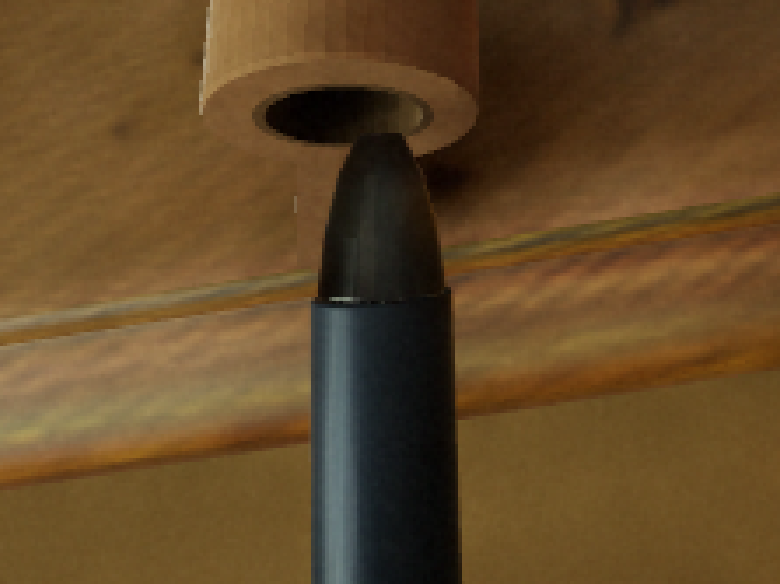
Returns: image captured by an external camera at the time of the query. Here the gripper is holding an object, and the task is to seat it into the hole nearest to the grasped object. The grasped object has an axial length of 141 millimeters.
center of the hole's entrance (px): (344, 117)
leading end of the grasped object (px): (379, 130)
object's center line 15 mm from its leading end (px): (383, 332)
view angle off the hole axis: 66°
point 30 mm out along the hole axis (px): (332, 528)
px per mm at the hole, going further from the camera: 5.1
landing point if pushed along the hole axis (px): (380, 101)
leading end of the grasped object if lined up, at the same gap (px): (344, 146)

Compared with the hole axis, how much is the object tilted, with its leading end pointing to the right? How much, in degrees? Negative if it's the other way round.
-2

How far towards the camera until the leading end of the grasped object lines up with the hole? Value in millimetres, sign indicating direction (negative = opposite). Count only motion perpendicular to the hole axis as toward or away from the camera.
-3.1

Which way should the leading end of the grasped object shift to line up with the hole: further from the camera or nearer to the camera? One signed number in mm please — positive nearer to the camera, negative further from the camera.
-3.1

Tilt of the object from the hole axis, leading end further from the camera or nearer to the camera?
nearer
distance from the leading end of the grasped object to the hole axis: 4.0 mm
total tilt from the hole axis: 15°
